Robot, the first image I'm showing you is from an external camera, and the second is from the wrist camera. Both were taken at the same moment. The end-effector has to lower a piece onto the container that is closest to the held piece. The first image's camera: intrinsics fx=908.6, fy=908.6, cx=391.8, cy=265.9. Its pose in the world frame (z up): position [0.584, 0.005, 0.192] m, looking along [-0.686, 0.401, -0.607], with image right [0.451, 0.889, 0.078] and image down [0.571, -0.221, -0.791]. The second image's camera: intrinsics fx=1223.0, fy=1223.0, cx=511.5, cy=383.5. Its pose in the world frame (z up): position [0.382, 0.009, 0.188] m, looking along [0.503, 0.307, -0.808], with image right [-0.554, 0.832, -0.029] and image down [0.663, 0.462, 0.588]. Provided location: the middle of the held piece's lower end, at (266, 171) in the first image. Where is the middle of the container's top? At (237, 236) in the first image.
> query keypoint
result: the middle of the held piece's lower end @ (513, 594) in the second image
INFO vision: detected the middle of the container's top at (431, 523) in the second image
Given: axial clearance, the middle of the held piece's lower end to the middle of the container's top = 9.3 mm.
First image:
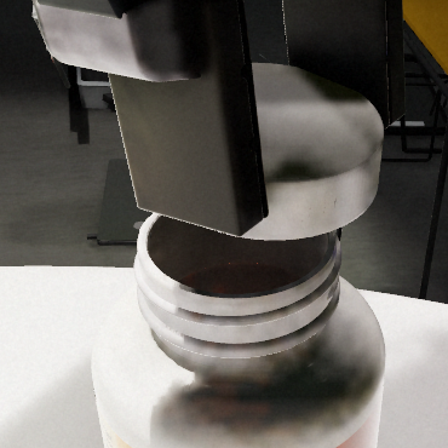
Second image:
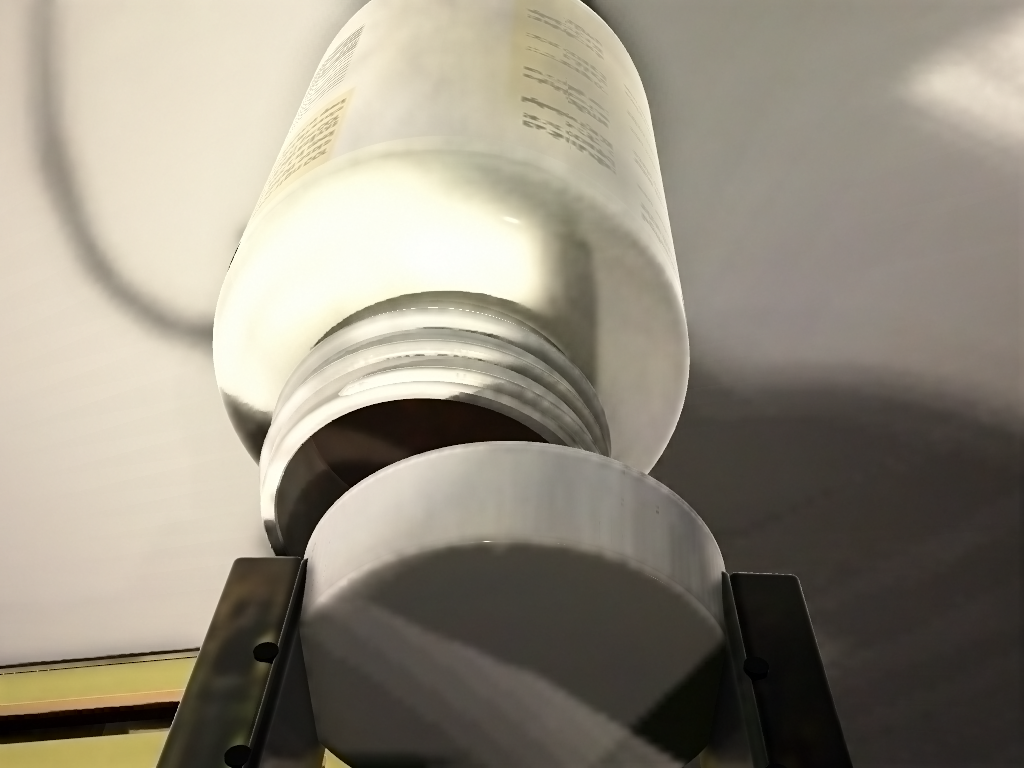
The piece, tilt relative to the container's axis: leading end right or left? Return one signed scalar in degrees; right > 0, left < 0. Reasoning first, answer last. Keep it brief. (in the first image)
Leading end at (266, 171)
10 mm back along its center line: (269, 122)
If it were straight, that would be at (266, 121)
The difference has a component of 3.2 px right
At about 5.9 px/mm, that's 3.2 / 5.9 = 0.5 mm
Its tail end leans asin(0.5 / 10) = 3° that way, so its leading end points left
So: -3

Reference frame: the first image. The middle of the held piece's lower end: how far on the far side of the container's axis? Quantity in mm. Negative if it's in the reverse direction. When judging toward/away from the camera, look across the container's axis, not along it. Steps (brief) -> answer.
The first image: leading end at (266, 171), container at (237, 236)
The second image: leading end at (513, 594), container at (431, 523)
Let g be the gap along the axis, d the offset away from the first image's camera, and s the offset to the right in the first image
s ≈ 5.3 mm
In the first image it looks 11.4 mm out along the axis: 0.81 g + 0.59 d - 0.01 s = 11.4
In the second image it looks 5.7 mm out along the axis: 0.68 g - 0.51 d + 0.52 s = 5.7
Solving: g = 9.3 mm, d = 6.6 mm
So: 6.6

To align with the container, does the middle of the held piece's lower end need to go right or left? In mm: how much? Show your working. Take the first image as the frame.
Leading end at (266, 171), container at (237, 236)
Gap along the axis ≈ 9.3 mm
Pushed straight on, it lands at (266, 214)
Its miss has a component of 29.8 px right
Scale that way ≈ 5.6 px/mm
Offset = 29.8 / 5.6 = 5.3 mm
So: 5.3 mm left
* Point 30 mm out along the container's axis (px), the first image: (232, 82)
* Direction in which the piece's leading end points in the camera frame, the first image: [-0.14, 0.77, 0.63]
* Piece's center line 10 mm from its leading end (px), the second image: (510, 681)
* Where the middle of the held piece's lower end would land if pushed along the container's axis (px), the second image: (516, 527)

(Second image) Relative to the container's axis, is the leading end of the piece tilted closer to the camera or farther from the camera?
Closer

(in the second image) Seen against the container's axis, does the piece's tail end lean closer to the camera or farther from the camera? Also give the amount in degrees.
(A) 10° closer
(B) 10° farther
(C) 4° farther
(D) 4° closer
C

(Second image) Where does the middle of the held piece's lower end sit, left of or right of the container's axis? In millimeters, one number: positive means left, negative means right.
-8.5

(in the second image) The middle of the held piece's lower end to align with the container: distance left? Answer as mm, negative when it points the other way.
8.5
